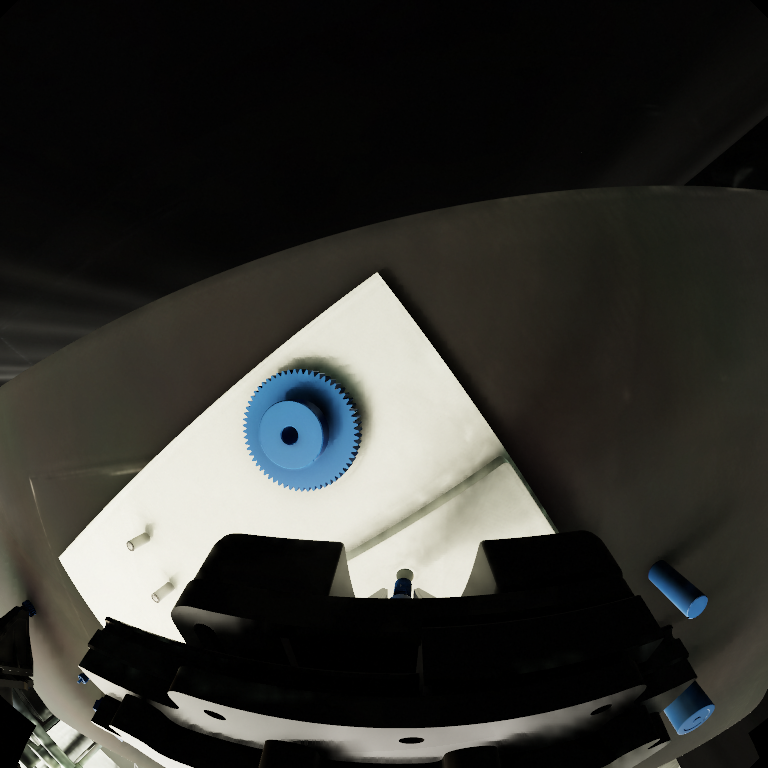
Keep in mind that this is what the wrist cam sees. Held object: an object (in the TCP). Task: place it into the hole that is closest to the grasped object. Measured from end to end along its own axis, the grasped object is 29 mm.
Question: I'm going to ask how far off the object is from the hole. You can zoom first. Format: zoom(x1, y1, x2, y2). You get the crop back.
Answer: zoom(360, 550, 460, 650)
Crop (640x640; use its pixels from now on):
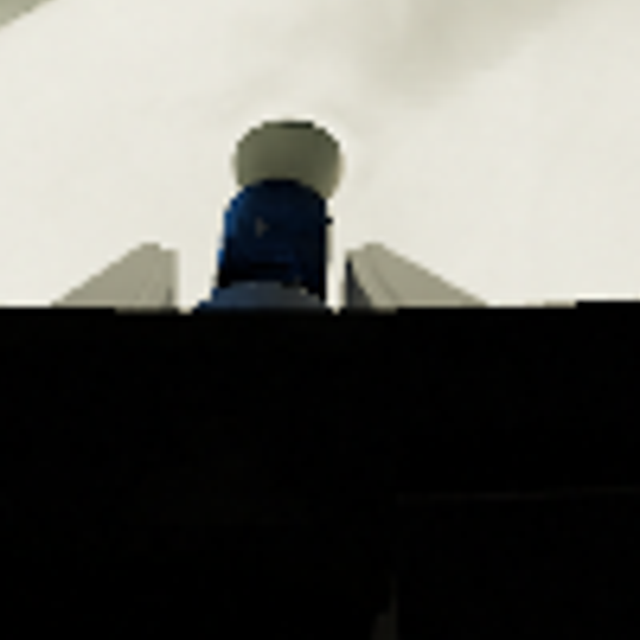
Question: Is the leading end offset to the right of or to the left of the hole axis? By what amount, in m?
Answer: 0.0003 m left
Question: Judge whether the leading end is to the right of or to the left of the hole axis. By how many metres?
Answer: 0.0003 m left
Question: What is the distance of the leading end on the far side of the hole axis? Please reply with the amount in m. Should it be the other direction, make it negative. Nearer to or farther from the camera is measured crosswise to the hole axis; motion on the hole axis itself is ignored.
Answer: -0.0023
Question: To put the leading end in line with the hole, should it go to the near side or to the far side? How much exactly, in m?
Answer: 0.0023 m to the far side
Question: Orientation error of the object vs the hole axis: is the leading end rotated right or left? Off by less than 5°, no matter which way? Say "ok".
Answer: ok
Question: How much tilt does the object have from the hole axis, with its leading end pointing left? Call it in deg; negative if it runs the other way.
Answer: 1
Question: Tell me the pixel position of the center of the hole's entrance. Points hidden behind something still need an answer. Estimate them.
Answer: (288, 165)
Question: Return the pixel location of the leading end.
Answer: (277, 220)
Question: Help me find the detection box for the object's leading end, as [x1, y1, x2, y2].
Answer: [223, 174, 332, 265]
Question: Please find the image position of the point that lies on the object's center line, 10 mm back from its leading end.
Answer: (270, 284)
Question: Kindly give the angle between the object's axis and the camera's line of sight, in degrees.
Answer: 28
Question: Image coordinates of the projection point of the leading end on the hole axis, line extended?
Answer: (278, 245)
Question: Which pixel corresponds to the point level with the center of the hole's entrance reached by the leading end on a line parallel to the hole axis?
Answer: (288, 142)
